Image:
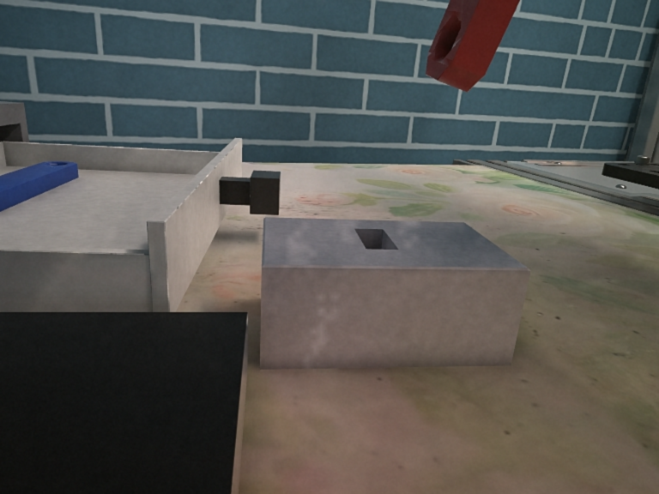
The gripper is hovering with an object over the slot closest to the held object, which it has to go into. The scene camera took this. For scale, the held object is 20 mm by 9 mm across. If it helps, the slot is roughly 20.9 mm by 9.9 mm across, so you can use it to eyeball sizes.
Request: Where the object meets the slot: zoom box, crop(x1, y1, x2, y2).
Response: crop(259, 0, 659, 400)
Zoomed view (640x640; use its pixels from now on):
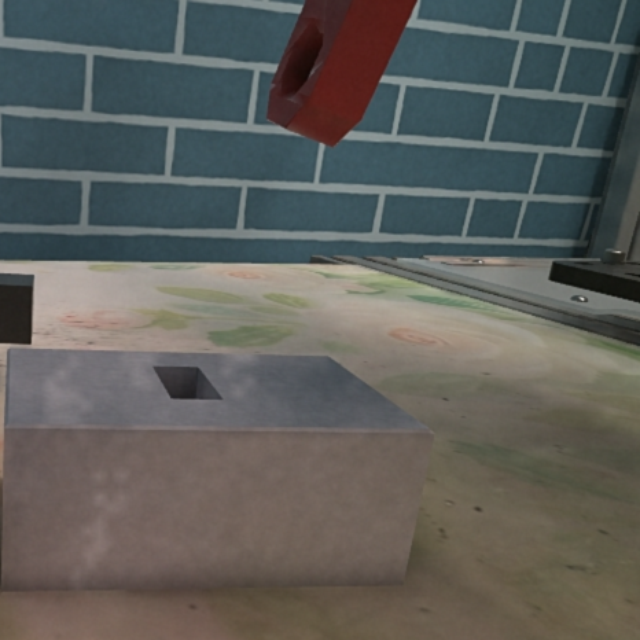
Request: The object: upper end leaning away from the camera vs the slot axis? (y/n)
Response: no
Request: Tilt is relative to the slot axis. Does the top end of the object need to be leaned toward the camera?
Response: No
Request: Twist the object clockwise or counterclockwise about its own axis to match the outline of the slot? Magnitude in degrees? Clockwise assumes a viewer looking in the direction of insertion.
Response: clockwise, 1°
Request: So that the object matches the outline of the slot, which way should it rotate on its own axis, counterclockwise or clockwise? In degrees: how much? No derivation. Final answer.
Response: clockwise, 1°
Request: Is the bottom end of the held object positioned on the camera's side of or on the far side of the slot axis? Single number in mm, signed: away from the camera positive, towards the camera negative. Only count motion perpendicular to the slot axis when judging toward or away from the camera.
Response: -10
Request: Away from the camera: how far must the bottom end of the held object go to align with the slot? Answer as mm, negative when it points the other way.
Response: +10
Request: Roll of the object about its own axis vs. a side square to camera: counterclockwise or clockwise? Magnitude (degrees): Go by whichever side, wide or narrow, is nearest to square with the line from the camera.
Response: counterclockwise, 21°
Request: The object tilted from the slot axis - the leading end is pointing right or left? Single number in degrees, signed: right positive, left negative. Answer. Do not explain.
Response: -17
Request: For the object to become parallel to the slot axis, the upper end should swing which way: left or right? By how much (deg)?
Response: left, 17°
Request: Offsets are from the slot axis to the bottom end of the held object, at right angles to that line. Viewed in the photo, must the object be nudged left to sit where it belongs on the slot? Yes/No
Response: Yes
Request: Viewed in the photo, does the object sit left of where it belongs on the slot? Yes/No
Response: No
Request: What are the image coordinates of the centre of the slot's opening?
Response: (185, 381)
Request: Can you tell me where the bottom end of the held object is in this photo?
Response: (299, 133)
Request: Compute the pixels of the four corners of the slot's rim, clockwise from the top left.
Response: (152, 365), (198, 367), (223, 399), (171, 398)
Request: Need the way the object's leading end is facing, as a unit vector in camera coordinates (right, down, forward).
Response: [-0.34, 0.85, 0.41]
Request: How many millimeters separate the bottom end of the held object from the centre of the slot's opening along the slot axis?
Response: 47 mm
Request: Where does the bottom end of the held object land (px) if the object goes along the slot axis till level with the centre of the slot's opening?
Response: (263, 406)
